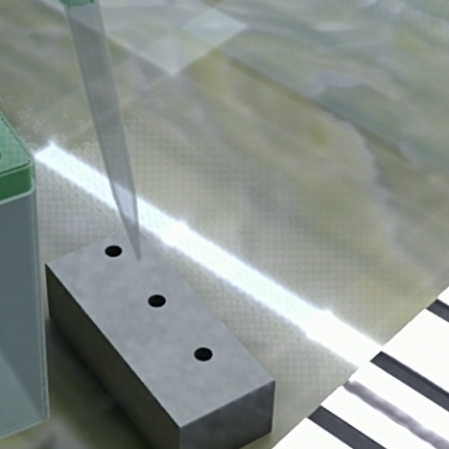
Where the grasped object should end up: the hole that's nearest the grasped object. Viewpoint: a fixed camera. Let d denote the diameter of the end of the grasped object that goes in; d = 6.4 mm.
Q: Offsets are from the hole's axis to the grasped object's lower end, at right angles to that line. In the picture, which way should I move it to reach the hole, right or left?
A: right
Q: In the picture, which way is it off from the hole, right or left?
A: left
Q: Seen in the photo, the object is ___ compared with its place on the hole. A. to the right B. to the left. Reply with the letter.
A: B
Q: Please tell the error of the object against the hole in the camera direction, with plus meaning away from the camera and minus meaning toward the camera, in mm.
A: -3.3 mm
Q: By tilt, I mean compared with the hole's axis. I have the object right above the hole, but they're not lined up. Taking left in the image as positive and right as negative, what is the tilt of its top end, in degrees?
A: 8°
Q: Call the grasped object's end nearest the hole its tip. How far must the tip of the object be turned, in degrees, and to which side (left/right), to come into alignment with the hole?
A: 8 degrees, left
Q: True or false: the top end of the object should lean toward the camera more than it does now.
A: False
